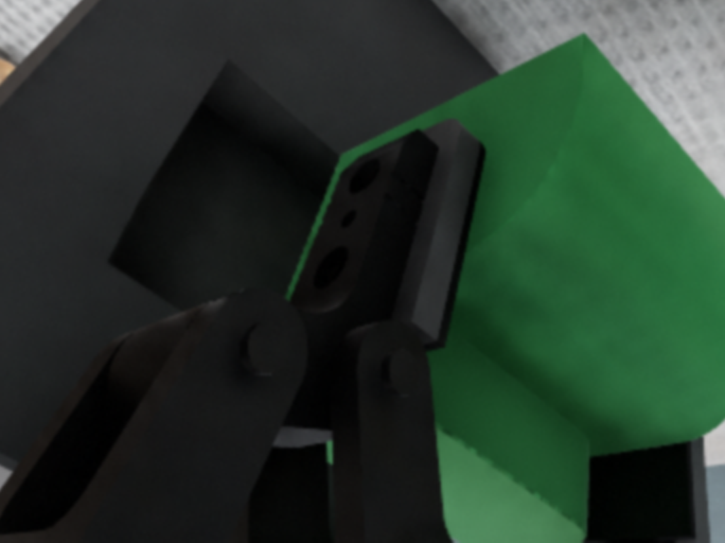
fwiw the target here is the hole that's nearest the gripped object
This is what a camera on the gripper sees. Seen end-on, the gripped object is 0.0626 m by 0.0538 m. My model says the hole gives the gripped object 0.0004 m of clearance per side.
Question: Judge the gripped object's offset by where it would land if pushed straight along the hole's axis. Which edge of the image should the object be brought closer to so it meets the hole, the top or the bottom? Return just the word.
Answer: top

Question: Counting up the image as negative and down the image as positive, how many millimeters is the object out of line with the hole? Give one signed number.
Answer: +30.4 mm

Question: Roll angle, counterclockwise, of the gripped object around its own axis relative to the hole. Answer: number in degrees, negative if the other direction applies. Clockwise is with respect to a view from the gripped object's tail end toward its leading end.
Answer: 0

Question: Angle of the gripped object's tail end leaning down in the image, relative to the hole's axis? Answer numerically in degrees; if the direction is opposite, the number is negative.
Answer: -1

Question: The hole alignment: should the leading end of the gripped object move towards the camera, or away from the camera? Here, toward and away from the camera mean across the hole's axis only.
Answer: towards
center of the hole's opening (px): [284, 230]
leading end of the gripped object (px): [406, 345]
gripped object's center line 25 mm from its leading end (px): [502, 317]
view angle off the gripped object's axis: 47°
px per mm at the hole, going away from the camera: 3.5
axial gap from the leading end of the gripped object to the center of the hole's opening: 20.7 mm
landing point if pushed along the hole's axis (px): [336, 364]
